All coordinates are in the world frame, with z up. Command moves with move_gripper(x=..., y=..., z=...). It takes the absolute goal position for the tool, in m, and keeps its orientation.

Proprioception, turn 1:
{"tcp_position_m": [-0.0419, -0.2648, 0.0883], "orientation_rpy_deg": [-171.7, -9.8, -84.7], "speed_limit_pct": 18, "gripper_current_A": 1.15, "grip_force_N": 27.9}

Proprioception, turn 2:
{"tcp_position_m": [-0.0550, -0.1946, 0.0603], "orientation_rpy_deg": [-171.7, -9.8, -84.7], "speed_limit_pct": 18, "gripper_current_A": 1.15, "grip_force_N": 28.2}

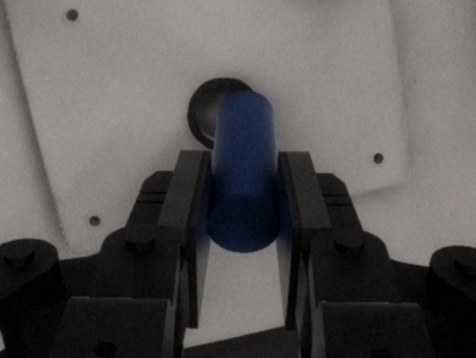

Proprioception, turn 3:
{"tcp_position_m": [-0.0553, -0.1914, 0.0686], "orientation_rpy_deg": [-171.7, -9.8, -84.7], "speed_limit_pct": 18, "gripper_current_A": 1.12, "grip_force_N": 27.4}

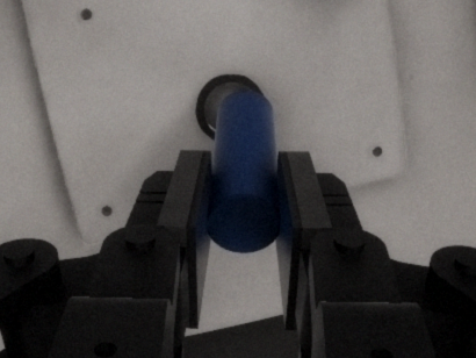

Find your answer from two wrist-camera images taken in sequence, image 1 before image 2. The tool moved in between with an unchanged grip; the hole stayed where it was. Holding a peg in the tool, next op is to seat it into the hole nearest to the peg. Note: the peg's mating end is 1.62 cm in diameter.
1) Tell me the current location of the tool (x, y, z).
[-0.0553, -0.1914, 0.0686]
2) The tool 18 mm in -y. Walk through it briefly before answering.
Now at [-0.0553, -0.1914, 0.0686]
Move by [0.0000, -0.0180, 0.0000]
x: -0.0553 + 0.0000 = -0.0553
y: -0.1914 - 0.0180 = -0.2094
z: 0.0686 + 0.0000 = 0.0686
Answer: move_gripper(x=-0.0553, y=-0.2094, z=0.0686)
